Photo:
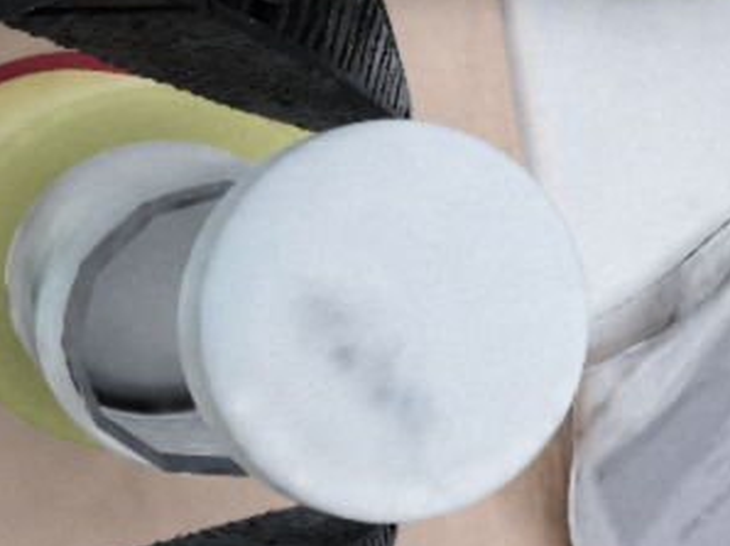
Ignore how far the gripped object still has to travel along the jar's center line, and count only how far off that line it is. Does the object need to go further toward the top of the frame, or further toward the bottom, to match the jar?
Further toward the bottom

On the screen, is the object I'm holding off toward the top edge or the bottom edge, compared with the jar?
top

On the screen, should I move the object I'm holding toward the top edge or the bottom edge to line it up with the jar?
bottom

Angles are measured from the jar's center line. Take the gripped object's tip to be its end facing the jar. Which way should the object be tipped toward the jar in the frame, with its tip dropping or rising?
rising

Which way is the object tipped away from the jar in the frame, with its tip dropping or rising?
dropping

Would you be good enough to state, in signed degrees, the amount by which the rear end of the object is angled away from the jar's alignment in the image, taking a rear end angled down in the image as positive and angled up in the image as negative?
-12°

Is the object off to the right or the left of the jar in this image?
The right

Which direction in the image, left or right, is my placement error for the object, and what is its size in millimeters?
Right, 11 mm

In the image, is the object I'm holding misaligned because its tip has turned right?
No
